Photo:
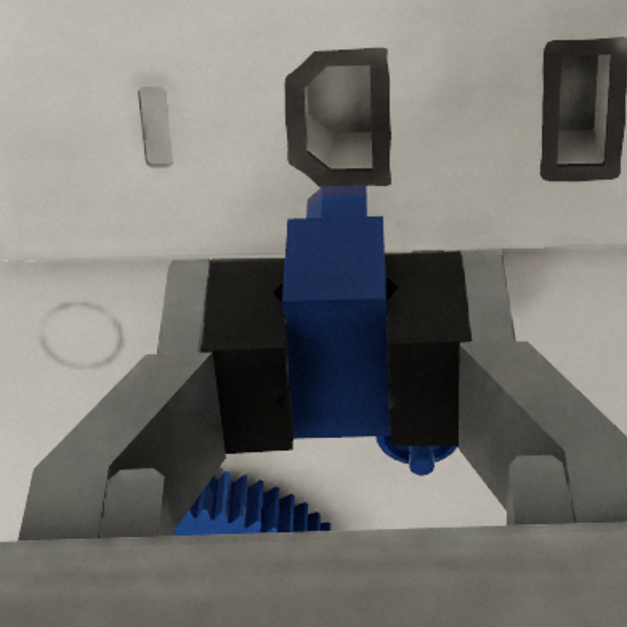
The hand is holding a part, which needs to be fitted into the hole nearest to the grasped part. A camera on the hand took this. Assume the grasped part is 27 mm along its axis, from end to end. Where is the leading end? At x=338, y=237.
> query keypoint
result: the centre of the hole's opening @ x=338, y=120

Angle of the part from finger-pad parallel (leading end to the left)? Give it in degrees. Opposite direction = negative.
-0.2

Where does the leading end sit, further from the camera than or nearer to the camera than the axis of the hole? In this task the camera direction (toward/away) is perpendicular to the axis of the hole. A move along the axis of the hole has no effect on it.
Further

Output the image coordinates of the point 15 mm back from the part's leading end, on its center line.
x=338, y=308

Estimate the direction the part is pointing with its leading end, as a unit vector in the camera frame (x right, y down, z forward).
[0.00, -0.46, 0.89]

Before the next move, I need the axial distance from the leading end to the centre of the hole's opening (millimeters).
25.4

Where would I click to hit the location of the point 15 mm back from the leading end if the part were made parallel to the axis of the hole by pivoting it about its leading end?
x=338, y=307

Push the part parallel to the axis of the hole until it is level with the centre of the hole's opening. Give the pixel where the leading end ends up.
x=338, y=139

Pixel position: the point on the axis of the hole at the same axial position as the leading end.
x=338, y=216

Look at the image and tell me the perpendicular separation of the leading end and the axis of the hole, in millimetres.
3.5
